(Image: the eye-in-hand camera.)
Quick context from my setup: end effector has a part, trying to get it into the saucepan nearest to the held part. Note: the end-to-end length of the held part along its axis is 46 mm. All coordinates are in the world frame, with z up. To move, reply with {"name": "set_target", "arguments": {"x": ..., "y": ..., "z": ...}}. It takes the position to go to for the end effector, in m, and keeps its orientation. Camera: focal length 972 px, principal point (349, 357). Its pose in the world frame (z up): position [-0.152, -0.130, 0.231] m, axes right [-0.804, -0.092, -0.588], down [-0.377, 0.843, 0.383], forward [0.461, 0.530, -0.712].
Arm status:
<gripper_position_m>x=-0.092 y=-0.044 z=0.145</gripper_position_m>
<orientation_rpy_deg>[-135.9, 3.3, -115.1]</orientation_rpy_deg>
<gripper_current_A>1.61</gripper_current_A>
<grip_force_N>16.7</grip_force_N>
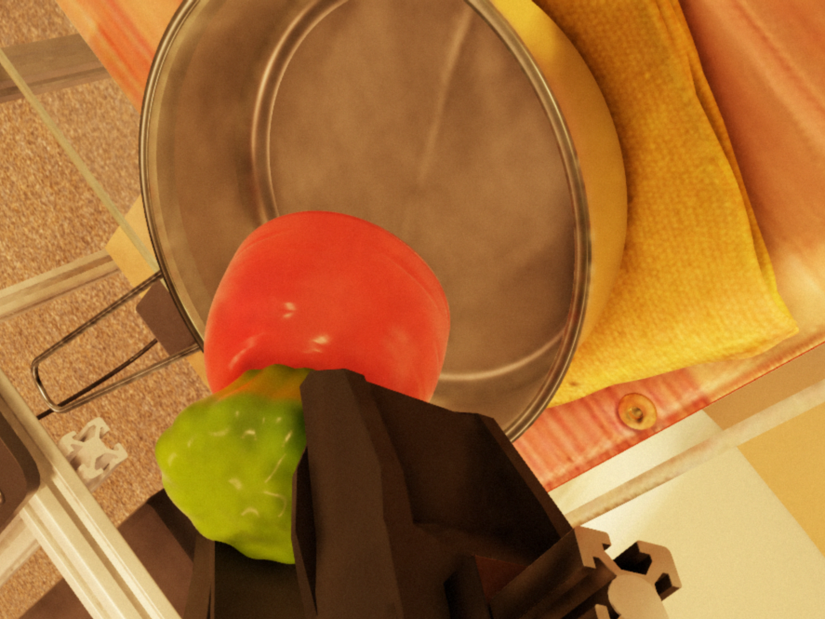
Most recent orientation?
[-135.9, 3.3, -115.1]
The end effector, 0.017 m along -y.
{"name": "set_target", "arguments": {"x": -0.092, "y": -0.061, "z": 0.145}}
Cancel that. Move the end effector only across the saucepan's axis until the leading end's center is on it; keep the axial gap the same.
{"name": "set_target", "arguments": {"x": -0.083, "y": -0.050, "z": 0.145}}
